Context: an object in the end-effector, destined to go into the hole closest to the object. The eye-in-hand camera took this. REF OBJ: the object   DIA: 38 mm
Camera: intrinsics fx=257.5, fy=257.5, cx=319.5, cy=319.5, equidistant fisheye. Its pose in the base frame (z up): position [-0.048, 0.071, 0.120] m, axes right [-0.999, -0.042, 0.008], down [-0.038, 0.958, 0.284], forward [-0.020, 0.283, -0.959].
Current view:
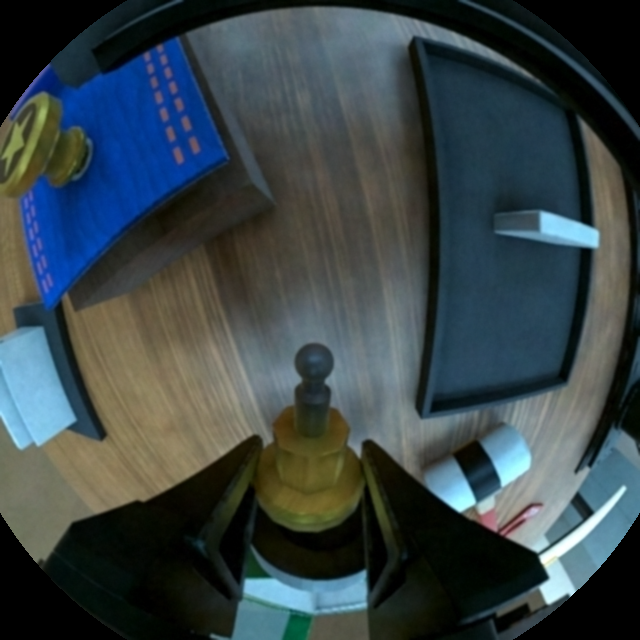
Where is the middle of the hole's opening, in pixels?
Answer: [321, 511]
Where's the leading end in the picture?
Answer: [308, 484]
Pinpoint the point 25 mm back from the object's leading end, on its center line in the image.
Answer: [310, 445]
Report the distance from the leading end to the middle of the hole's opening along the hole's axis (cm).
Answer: 2.68
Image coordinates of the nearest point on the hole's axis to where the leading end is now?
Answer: [324, 477]
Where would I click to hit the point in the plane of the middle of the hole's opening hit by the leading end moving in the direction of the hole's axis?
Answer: [307, 518]
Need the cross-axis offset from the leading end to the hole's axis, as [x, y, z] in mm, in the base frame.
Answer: [-5.8, 0.0, -3.9]
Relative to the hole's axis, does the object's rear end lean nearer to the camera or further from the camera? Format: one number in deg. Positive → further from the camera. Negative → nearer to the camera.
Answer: -8.5
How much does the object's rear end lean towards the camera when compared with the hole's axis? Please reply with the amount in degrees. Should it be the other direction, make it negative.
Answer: +8.5
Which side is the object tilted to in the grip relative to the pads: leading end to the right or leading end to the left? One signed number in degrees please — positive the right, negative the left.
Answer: -1.5
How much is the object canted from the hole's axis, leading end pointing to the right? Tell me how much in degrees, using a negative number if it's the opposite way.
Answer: -0.9
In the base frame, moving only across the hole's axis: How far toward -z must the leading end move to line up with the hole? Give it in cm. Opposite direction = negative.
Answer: +0.39
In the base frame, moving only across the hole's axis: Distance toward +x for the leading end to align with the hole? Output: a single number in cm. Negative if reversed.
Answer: -0.58
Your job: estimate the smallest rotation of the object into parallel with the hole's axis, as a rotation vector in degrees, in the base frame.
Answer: [9, 0, 1]
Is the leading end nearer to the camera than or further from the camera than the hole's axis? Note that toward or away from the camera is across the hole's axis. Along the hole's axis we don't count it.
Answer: nearer
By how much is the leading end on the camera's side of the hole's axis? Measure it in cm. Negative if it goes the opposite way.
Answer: +0.41
